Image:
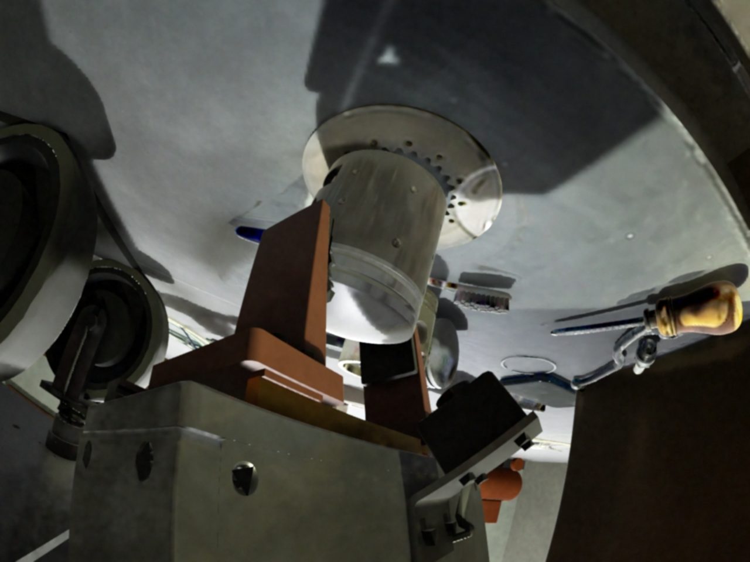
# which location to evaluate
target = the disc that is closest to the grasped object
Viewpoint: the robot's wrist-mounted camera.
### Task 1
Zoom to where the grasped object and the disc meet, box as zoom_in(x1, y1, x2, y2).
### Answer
zoom_in(270, 0, 660, 390)
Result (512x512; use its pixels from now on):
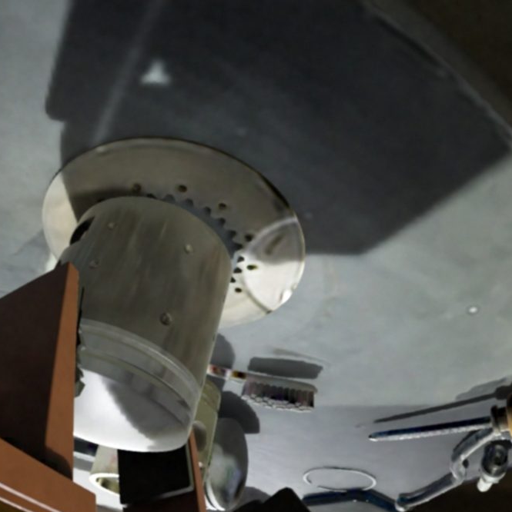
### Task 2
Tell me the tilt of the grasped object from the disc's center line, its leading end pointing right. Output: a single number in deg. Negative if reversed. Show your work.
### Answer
Leading end at (151, 258)
50 mm back along its center line: (103, 382)
If it were straight, that would be at (113, 383)
The difference has a component of 9.3 px left
At about 3.38 px/mm, that's 9.3 / 3.38 = 2.8 mm
Its back end leans asin(2.8 / 50) = 3° that way, so its leading end points right
Answer: 3
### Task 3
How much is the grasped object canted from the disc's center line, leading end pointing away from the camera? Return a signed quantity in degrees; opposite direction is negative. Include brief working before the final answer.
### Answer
If it were straight, the grasped object would be seen about 49° from end-on
It's seen about 51° from end-on
Its back end leans 51 - 49 = 2° farther from the camera, so its leading end points closer to the camera
Answer: -2
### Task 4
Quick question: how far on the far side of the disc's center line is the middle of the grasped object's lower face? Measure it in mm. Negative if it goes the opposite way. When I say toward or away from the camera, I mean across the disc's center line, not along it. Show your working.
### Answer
Leading end at (151, 258), disc at (168, 252)
Gap along the axis ≈ 6.2 mm
Pushed straight on, it lands at (155, 246)
Its miss has a component of 2.3 px closer to the camera
Scale that way ≈ 1.84 px/mm
Offset = 2.3 / 1.84 = 1.2 mm
Answer: -1.2
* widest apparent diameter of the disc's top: 269 px
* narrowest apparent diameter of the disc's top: 183 px
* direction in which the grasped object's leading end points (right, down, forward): [0.30, -0.85, 0.42]
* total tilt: 4°
